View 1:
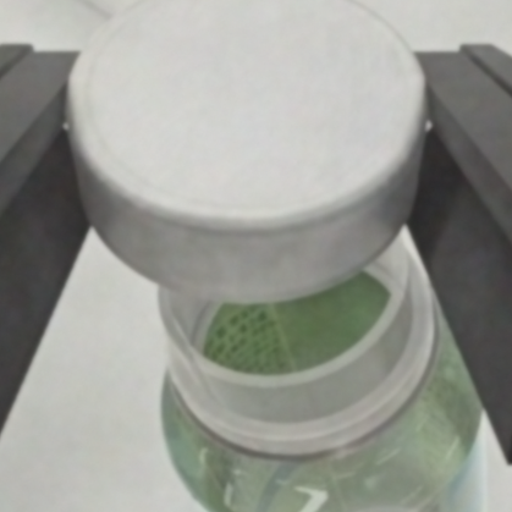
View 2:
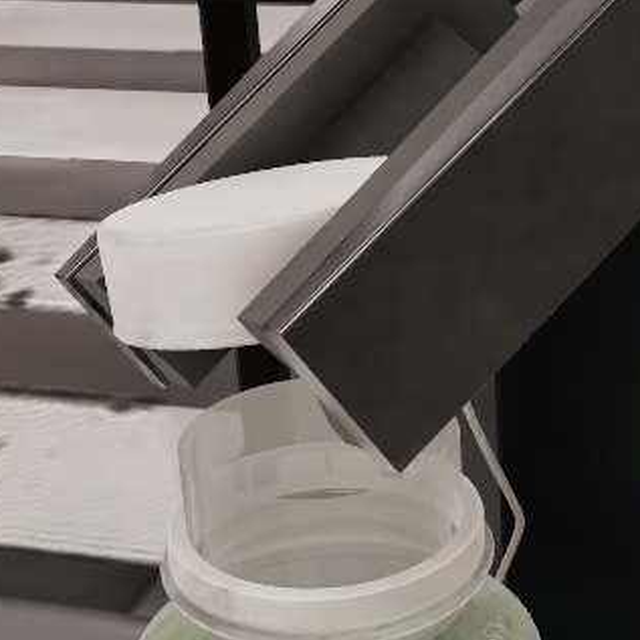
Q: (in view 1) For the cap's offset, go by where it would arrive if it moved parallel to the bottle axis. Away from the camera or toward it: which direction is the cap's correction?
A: Toward the camera.

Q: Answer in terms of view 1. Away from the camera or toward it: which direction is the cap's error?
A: Away from the camera.

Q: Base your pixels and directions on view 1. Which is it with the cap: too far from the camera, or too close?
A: Too far from the camera, 2.9 mm.

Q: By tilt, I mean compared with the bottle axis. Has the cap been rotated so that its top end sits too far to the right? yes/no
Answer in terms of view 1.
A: yes
